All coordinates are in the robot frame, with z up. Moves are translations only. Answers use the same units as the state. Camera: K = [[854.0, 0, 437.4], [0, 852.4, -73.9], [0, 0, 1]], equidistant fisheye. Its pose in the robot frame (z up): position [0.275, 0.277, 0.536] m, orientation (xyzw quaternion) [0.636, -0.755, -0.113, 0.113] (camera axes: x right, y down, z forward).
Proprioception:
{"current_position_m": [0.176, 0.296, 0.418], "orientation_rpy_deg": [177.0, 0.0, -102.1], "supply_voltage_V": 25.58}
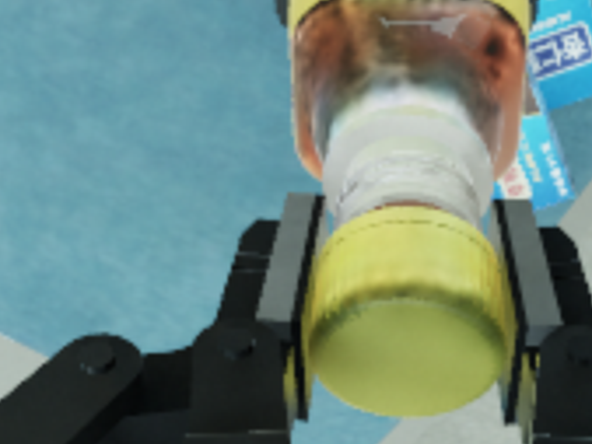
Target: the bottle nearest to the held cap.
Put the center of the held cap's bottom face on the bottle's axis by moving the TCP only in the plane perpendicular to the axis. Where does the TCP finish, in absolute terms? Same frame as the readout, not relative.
[0.176, 0.296, 0.418]

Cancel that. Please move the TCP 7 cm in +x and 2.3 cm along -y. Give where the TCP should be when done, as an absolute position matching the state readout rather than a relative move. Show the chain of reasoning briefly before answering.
Now at [0.176, 0.296, 0.418]
Move by [0.070, -0.023, 0.000]
x: 0.176 + 0.070 = 0.246
y: 0.296 - 0.023 = 0.273
z: 0.418 + 0.000 = 0.418
Final answer: [0.246, 0.273, 0.418]

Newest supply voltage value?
25.58 V
